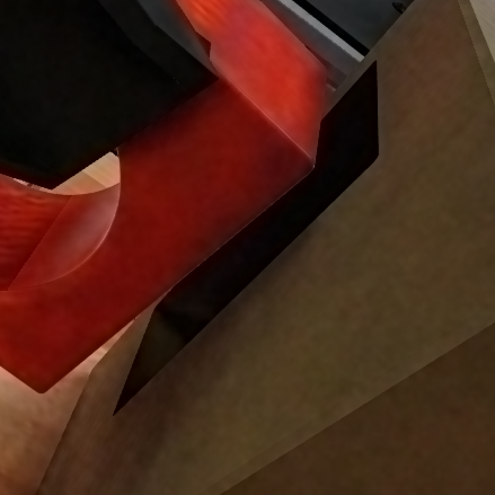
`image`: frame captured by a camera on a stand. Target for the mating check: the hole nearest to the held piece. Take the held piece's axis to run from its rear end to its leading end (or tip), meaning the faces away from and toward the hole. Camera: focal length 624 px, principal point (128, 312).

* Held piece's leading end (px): (172, 250)
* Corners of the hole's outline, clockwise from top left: (376, 58), (378, 157), (111, 417), (154, 308)
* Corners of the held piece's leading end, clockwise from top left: (94, 293), (331, 70), (319, 167), (41, 398)
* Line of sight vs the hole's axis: 76°
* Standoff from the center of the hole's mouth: 8.2 mm
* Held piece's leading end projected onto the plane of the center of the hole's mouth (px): (216, 279)
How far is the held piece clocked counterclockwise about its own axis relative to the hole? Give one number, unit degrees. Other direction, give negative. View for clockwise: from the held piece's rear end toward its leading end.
0
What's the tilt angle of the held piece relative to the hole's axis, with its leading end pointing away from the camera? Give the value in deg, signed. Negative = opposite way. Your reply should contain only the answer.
4
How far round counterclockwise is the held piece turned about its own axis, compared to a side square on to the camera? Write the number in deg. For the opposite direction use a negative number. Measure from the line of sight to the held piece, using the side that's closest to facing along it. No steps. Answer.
-35
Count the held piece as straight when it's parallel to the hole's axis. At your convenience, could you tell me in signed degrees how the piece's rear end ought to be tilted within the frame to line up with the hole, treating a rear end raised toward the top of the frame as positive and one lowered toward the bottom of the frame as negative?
-6°
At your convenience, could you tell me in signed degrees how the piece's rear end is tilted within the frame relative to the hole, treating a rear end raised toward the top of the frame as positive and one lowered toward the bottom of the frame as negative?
+6°
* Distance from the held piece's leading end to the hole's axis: 4.0 mm
